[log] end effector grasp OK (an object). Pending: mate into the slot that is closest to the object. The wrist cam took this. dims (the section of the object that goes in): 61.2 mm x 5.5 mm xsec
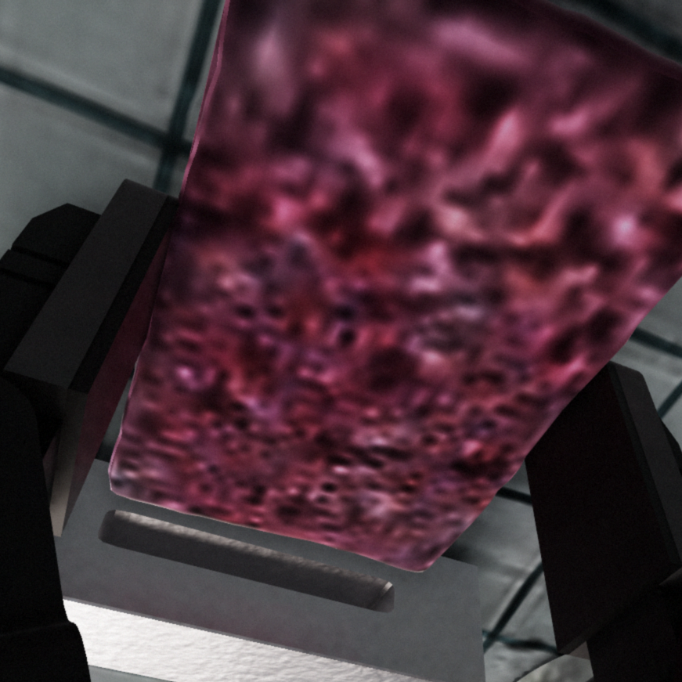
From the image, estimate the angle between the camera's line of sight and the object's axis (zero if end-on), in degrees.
38°

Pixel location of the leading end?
(277, 529)

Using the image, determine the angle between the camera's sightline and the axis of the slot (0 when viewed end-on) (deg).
33°

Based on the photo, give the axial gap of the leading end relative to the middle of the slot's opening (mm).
22.8 mm

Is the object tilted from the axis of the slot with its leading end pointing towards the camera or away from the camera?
Towards

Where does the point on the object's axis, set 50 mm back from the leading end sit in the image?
(388, 331)

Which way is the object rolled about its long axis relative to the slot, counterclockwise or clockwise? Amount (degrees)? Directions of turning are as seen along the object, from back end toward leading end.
0°

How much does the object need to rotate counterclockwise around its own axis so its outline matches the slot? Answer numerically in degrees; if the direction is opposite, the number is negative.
0

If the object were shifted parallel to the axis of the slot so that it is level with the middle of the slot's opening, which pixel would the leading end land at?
(242, 587)

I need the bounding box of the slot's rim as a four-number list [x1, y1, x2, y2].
[97, 510, 394, 611]

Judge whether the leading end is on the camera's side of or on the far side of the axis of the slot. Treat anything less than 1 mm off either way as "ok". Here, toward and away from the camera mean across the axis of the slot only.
Camera's side

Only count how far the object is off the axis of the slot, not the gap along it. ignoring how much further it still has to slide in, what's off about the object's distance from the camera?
it's too close

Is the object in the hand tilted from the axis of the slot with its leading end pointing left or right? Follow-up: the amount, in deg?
Right, 1°

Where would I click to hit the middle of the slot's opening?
(256, 563)
